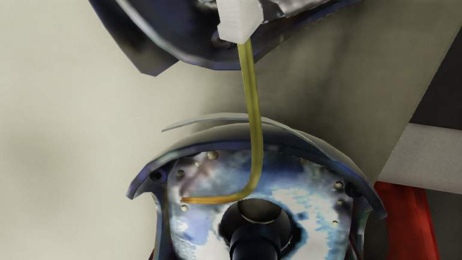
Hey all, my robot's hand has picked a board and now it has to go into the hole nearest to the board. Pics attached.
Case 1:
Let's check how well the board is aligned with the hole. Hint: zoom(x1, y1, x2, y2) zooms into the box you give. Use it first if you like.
zoom(190, 130, 320, 260)
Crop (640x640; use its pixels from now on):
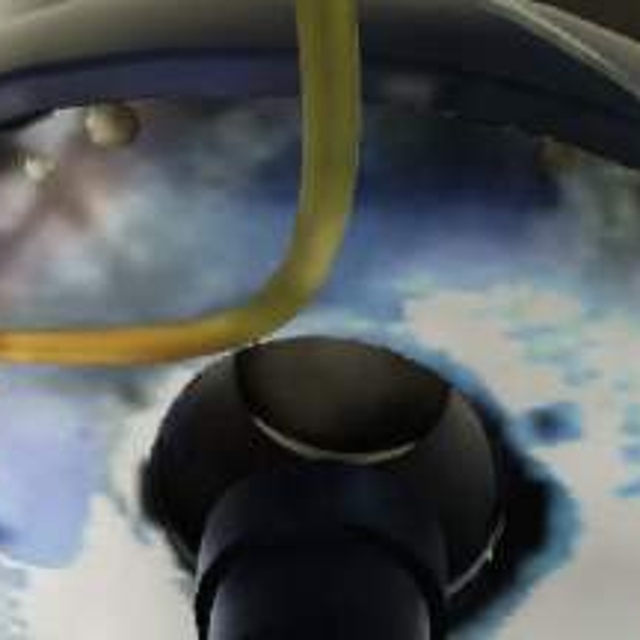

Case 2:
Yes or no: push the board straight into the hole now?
No. Tilt the board's rear end 4 deg left and 2 deg closer to the camera, pivoting on its leading end. Move the board 2.5 mm closer to the camera. Then push it straight in.

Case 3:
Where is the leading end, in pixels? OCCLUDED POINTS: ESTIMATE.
(323, 550)

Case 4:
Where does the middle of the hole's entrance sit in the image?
(325, 488)

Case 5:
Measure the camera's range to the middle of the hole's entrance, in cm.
13.7 cm

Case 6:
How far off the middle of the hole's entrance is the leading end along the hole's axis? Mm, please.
3.2 mm

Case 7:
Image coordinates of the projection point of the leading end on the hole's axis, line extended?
(321, 519)

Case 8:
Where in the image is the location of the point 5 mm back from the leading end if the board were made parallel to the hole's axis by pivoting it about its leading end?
(316, 600)

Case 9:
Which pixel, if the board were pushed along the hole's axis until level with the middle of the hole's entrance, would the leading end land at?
(327, 520)

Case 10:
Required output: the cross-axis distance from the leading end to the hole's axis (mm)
2.6 mm
